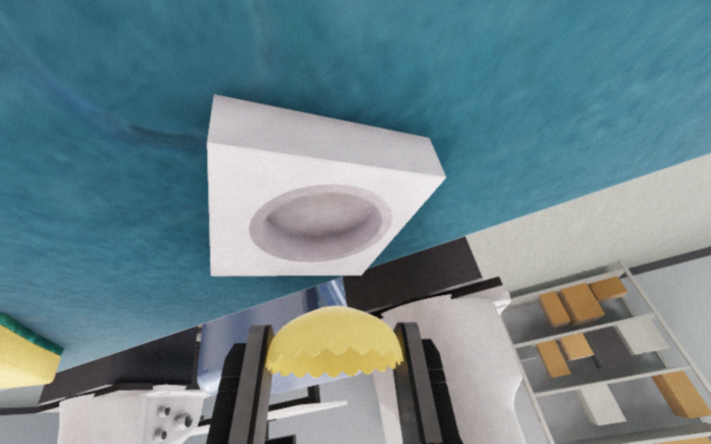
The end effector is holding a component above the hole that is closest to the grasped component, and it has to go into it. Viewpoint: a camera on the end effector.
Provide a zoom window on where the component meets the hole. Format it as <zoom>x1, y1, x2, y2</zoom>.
<zoom>160, 110, 480, 430</zoom>
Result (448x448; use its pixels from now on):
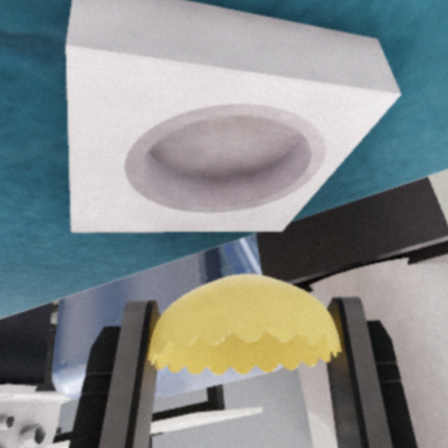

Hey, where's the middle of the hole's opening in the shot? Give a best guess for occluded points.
(229,168)

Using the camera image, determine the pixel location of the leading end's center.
(243,283)

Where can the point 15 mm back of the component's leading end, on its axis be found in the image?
(245,340)

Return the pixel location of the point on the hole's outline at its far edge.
(234,205)

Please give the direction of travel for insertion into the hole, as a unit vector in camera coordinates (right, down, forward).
[-0.16, -0.83, 0.53]

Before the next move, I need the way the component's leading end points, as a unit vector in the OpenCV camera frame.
[-0.06, -0.83, 0.56]

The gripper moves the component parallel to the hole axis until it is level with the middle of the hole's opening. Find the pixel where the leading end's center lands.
(231,188)

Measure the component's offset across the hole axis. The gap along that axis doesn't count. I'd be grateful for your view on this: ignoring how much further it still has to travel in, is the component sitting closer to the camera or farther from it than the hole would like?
farther

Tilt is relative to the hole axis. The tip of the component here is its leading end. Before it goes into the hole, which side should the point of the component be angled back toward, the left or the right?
It should be angled back toward the left.

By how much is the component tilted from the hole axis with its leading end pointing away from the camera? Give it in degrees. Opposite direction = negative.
1

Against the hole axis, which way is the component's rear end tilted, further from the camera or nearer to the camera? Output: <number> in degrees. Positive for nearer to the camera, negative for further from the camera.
1
